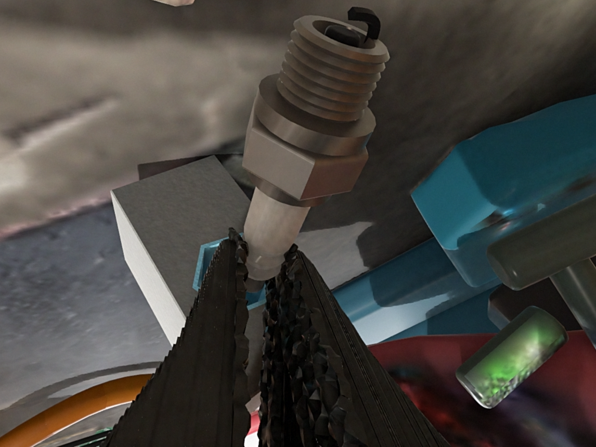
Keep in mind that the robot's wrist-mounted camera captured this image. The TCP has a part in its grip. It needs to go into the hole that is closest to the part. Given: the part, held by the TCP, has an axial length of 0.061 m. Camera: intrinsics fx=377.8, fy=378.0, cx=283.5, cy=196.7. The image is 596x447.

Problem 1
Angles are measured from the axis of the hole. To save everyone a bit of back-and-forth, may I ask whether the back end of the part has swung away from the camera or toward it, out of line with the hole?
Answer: Away
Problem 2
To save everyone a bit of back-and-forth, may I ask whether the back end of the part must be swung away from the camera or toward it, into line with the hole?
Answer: Toward
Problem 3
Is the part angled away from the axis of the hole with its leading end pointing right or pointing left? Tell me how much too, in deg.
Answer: Left, 2°
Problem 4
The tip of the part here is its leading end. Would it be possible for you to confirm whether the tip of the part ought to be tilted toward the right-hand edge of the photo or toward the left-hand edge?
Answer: It ought to be tilted toward the right-hand edge.
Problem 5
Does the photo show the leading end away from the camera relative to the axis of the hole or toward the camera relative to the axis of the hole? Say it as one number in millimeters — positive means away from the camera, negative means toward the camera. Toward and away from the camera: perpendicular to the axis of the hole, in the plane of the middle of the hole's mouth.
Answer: -15.0
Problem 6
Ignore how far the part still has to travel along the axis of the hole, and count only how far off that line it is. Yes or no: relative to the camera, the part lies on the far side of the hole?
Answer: No
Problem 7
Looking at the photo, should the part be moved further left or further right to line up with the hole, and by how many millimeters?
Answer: Further left, 4.1 mm
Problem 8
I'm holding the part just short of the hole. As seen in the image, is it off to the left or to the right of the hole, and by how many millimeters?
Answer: To the right, 4.1 mm
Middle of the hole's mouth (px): [237, 271]
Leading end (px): [250, 283]
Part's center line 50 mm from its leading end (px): [326, 81]
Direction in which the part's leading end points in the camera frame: [-0.28, 0.73, 0.62]
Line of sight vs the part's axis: 38°
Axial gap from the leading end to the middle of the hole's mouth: 23.8 mm
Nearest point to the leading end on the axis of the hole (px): [248, 226]
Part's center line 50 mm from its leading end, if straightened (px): [306, 109]
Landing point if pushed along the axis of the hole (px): [238, 322]
